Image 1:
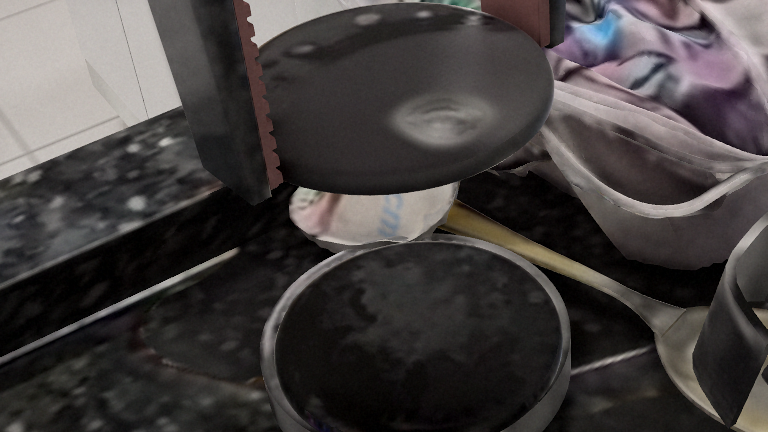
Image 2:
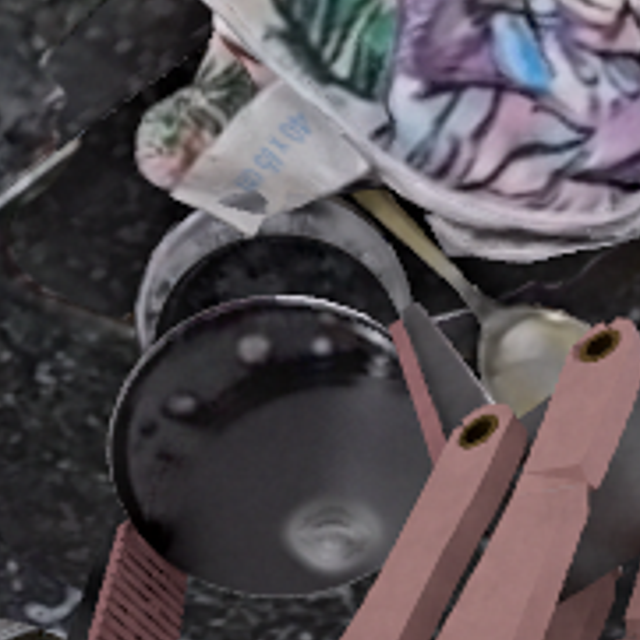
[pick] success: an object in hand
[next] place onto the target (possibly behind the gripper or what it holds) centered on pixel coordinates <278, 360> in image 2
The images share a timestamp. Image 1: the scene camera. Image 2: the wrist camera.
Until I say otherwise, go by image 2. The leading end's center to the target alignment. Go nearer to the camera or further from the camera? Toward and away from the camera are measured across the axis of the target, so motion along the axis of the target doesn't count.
Further
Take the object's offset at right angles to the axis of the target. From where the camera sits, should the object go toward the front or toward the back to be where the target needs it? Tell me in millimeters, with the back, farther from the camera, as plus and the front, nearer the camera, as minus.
+6 mm
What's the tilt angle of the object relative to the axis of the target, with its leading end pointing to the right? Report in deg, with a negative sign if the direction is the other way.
-1
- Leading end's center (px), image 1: x=388, y=97
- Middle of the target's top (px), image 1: x=415, y=330
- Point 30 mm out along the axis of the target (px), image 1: x=403, y=234
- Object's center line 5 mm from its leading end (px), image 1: x=386, y=77
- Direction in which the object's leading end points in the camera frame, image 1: [0.09, 0.78, 0.61]
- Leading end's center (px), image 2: x=278, y=455
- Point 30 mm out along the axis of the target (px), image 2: x=279, y=410
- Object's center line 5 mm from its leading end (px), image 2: x=279, y=467
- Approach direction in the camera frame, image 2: [0.08, -0.50, 0.86]
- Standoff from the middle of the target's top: 63 mm
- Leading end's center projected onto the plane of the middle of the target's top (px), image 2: x=278, y=339
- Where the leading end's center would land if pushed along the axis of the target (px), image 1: x=415, y=312
